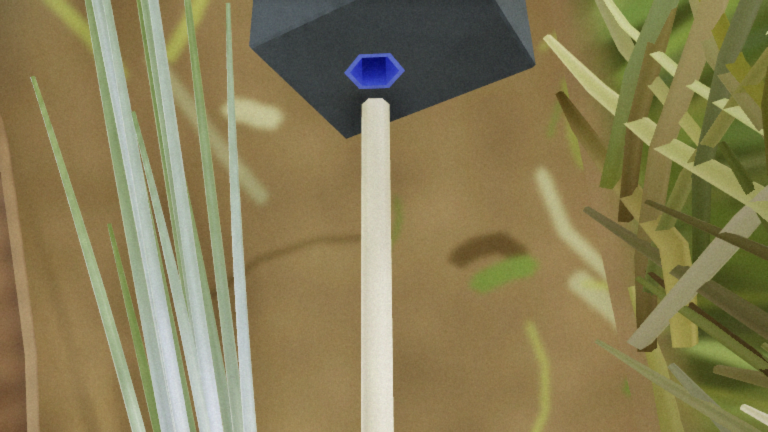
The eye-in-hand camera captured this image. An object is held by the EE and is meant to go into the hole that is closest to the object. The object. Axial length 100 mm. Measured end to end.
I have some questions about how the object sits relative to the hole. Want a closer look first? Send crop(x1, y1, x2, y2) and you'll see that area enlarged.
crop(240, 0, 510, 270)
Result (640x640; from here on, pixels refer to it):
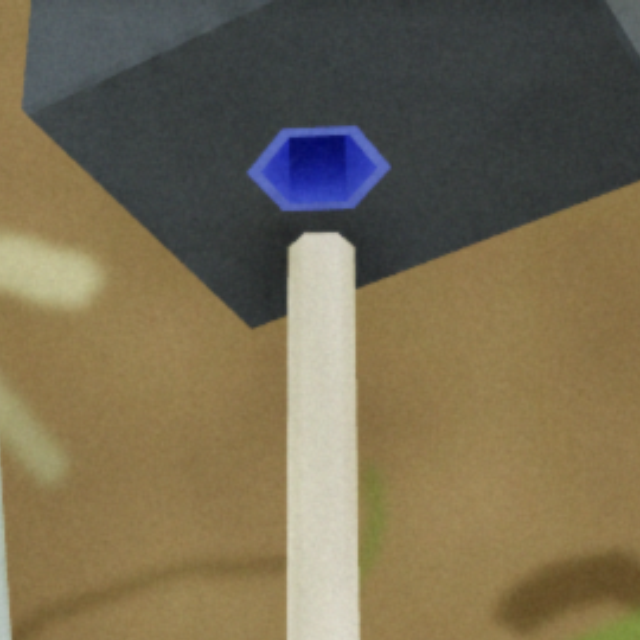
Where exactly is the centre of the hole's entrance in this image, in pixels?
(318, 169)
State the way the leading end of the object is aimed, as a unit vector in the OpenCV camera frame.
[-0.01, -0.93, 0.37]
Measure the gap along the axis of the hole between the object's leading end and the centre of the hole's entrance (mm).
3.3
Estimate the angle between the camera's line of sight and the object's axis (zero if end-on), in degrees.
60
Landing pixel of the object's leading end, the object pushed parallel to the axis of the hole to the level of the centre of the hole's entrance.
(320, 212)
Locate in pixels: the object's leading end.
(321, 247)
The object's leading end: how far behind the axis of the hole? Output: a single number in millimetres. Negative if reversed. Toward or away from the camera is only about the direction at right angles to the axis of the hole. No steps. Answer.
4.7
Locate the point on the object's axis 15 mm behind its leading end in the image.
(322, 435)
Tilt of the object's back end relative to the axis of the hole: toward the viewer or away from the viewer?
Away
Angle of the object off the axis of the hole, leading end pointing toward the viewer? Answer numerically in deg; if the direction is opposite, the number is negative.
10
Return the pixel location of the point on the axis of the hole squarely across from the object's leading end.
(319, 205)
